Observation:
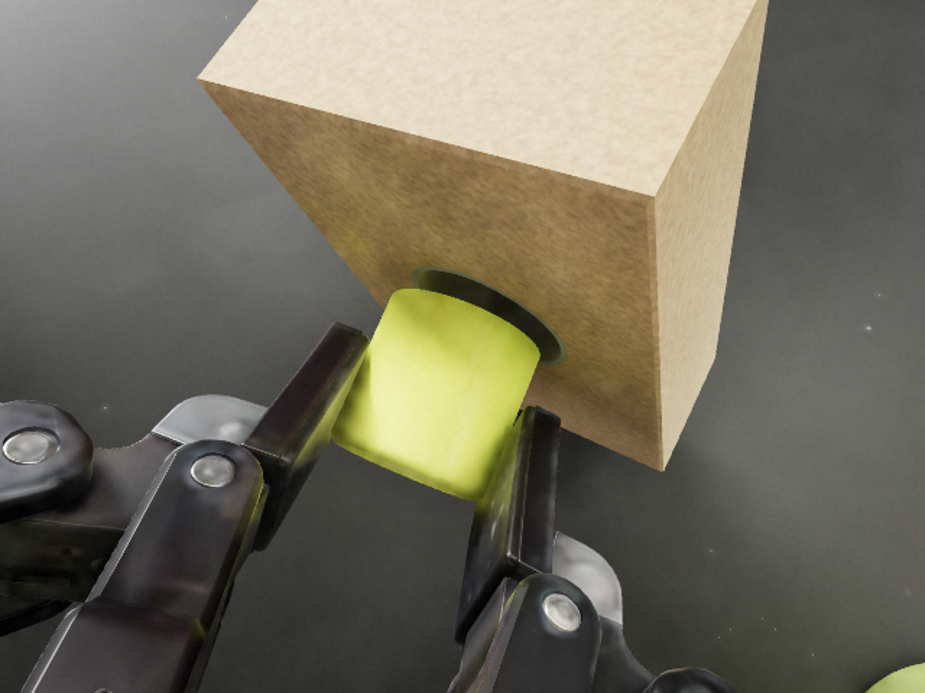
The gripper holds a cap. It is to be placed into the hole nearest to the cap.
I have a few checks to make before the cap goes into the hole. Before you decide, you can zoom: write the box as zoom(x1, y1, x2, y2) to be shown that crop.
zoom(310, 180, 630, 500)
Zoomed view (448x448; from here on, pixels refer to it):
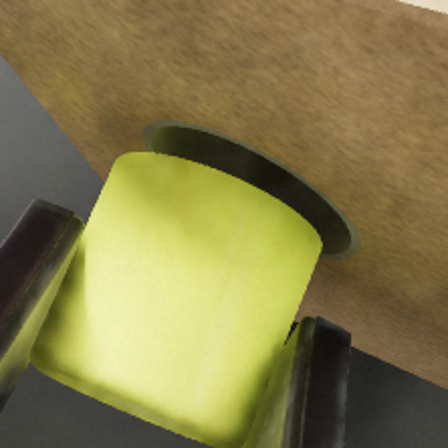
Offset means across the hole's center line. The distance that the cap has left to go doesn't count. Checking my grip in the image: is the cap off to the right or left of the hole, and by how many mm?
Left, 2.8 mm
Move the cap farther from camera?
Yes
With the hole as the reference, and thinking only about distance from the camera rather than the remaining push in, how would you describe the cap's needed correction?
Further from the camera
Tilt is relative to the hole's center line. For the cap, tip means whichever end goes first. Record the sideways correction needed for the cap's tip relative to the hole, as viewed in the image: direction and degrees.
Right, 7°
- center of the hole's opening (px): (248, 193)
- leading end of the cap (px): (217, 207)
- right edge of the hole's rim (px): (346, 250)
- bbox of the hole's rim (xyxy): [151, 126, 351, 254]
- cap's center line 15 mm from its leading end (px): (175, 306)
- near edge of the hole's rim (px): (269, 160)
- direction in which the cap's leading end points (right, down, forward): [0.38, -0.89, 0.25]
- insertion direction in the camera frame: [0.48, -0.84, 0.25]
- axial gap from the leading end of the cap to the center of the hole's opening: 4.4 mm
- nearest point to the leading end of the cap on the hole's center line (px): (234, 220)
